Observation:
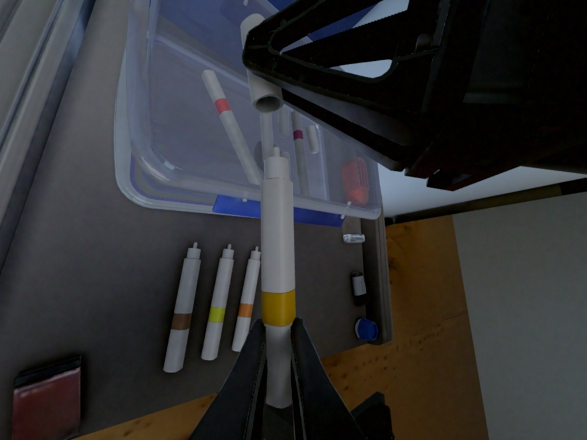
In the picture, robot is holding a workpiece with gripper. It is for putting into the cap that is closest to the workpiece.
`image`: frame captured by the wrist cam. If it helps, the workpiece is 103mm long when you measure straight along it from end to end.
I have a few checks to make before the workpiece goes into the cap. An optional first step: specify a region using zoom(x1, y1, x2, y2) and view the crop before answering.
zoom(200, 10, 410, 220)
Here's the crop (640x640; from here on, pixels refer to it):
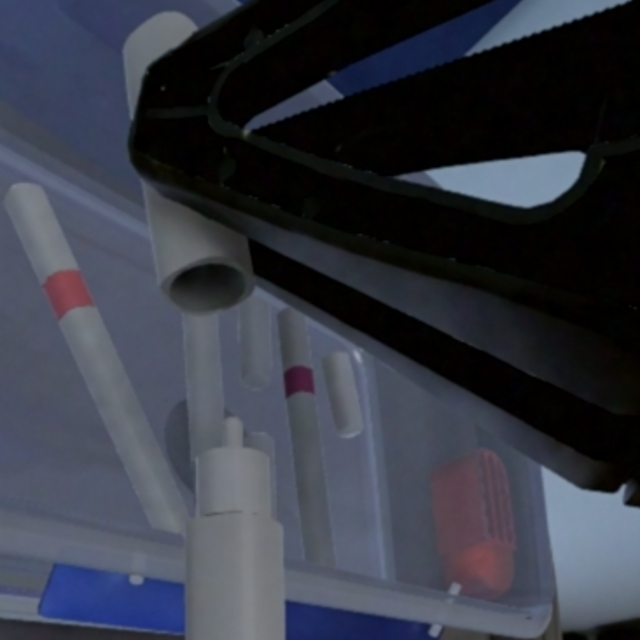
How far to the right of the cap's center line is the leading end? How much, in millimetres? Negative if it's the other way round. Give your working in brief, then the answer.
Leading end at (232, 417), cap at (208, 288)
Gap along the axis ≈ 19.0 mm
Pushed straight in, it lands at (210, 291)
Its miss has a component of 2.1 px to the right
Scale that way ≈ 6.98 px/mm
Offset = 2.1 / 6.98 = 0.3 mm
Final answer: 0.3
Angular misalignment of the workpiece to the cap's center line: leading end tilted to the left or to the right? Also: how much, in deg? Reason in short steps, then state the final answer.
Leading end at (232, 417)
20 mm back along its center line: (234, 556)
If it were straight, that would be at (255, 554)
The difference has a component of 21.1 px to the left
At about 7.18 px/mm, that's 21.1 / 7.18 = 2.9 mm
Its rear end leans asin(2.9 / 20) = 8° that way, so its leading end points to the right
Final answer: right, 8°
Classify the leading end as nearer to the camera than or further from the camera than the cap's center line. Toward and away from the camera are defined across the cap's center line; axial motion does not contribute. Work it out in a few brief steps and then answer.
Leading end at (232, 417), cap at (208, 288)
Gap along the axis ≈ 19.0 mm
Pushed straight in, it lands at (210, 291)
Its miss has a component of 2.9 px further from the camera
Scale that way ≈ 4.2 px/mm
Offset = 2.9 / 4.2 = 0.7 mm
Final answer: further
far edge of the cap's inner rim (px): (211, 310)
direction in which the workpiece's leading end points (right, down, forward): [-0.02, -1.00, 0.08]
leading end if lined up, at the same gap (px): (229, 415)
